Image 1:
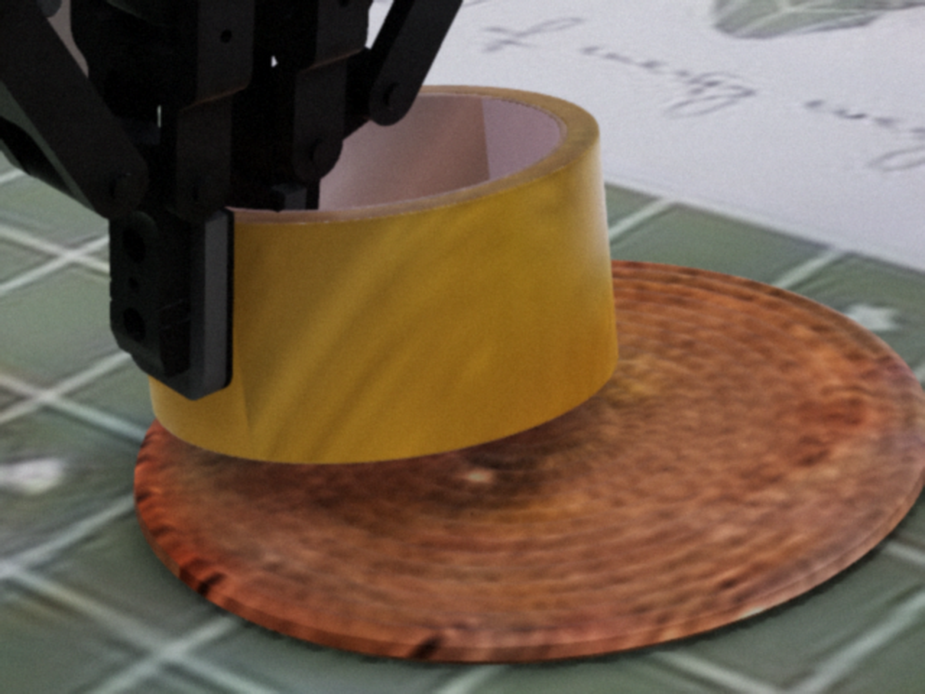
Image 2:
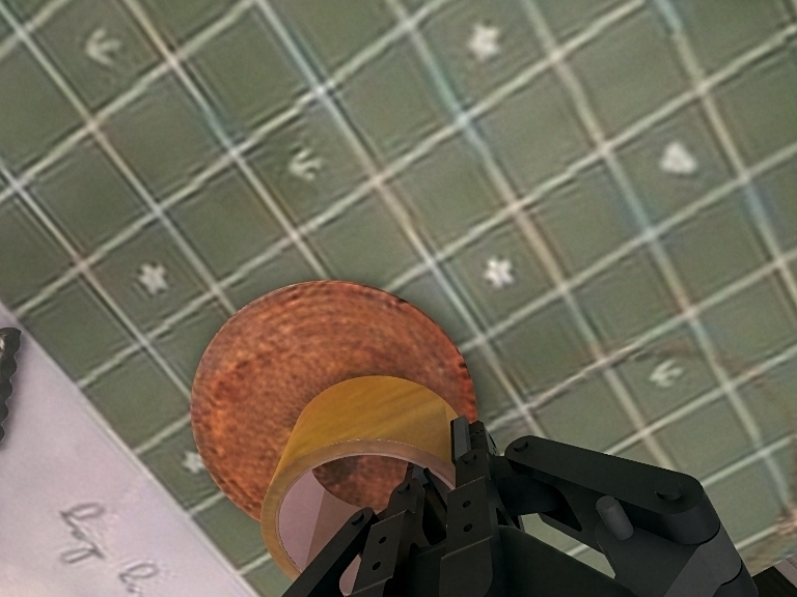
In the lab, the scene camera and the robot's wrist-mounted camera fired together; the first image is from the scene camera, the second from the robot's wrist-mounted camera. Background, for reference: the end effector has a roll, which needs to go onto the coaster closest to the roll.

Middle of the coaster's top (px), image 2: [333, 424]
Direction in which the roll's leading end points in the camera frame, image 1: [0.10, 0.94, 0.34]
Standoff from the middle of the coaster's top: 11 mm
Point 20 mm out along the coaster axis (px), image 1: [521, 332]
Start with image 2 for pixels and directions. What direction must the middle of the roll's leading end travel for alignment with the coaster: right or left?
Left
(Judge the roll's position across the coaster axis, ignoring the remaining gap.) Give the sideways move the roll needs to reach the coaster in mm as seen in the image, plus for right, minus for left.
-27 mm
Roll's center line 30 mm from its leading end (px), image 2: [375, 500]
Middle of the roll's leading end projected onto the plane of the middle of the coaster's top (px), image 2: [380, 440]
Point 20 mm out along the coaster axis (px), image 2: [326, 445]
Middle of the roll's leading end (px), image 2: [379, 453]
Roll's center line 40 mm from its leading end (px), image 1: [362, 177]
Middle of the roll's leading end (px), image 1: [385, 374]
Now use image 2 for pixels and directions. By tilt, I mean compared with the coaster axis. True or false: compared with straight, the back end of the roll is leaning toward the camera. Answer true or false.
false
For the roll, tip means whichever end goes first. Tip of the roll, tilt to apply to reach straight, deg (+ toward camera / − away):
-7.0°
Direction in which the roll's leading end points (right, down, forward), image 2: [0.02, -0.32, 0.95]
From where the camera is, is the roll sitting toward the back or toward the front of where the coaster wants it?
back
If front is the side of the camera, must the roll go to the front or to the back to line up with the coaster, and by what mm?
To the front, 4 mm.
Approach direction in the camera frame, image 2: [0.01, -0.21, 0.98]
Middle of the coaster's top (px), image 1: [528, 424]
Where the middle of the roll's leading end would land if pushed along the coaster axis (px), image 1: [390, 426]
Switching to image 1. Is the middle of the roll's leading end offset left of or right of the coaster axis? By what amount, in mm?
Left, 27 mm
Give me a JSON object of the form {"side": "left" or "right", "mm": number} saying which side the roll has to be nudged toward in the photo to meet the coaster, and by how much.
{"side": "right", "mm": 27}
